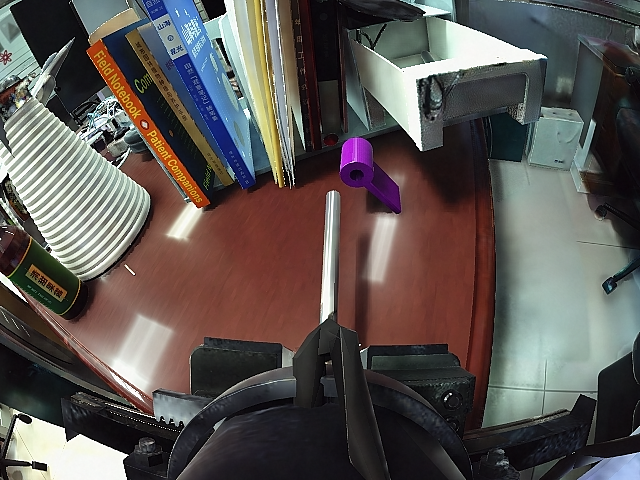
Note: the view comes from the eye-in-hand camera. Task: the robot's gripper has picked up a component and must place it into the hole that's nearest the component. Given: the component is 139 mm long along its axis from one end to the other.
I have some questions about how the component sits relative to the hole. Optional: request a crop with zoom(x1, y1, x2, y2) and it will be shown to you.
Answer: zoom(290, 150, 390, 250)
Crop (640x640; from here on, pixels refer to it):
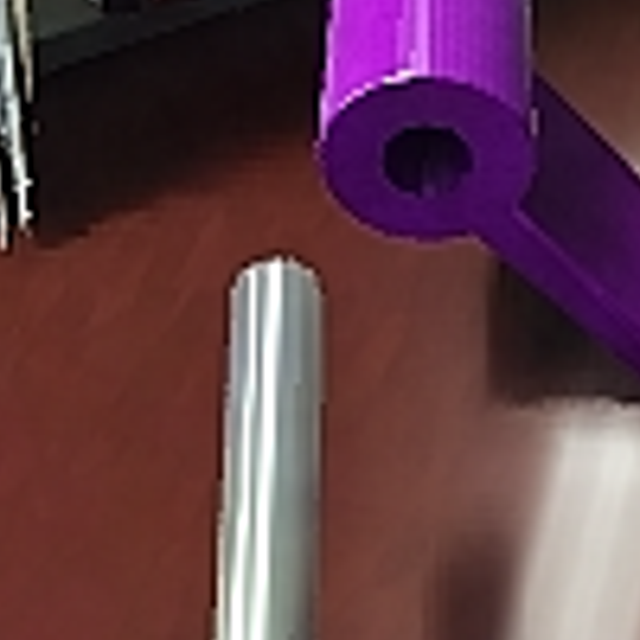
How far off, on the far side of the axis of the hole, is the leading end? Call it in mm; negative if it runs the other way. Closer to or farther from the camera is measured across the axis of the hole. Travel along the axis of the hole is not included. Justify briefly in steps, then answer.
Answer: Leading end at (277, 276), hole at (427, 161)
Gap along the axis ≈ 22.6 mm
Pushed straight in, it lands at (291, 148)
Its miss has a component of 2.8 px nearer to the camera
Scale that way ≈ 6.37 px/mm
Offset = 2.8 / 6.37 = 0.4 mm
Final answer: -0.4
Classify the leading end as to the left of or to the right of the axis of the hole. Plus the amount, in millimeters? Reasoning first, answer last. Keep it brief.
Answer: Leading end at (277, 276), hole at (427, 161)
Gap along the axis ≈ 22.6 mm
Pushed straight in, it lands at (291, 148)
Its miss has a component of 136.1 px to the left
Scale that way ≈ 8.34 px/mm
Offset = 136.1 / 8.34 = 16.3 mm
Final answer: 16.3 mm left
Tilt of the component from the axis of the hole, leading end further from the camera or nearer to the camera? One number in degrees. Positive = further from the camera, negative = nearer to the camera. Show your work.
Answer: If it were straight, the component would be seen about 43° from end-on
It's seen about 49° from end-on
Its tail end leans 49 - 43 = 6° further from the camera, so its leading end points nearer to the camera
Final answer: -6
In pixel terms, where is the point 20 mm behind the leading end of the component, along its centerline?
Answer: (273, 420)
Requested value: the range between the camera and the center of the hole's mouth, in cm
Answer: 23.9 cm
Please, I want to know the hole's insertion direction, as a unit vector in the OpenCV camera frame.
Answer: [0.10, -0.79, 0.61]
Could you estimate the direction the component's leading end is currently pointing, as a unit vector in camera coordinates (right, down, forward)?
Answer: [0.05, -0.85, 0.53]
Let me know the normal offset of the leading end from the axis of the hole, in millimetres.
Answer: 16.3
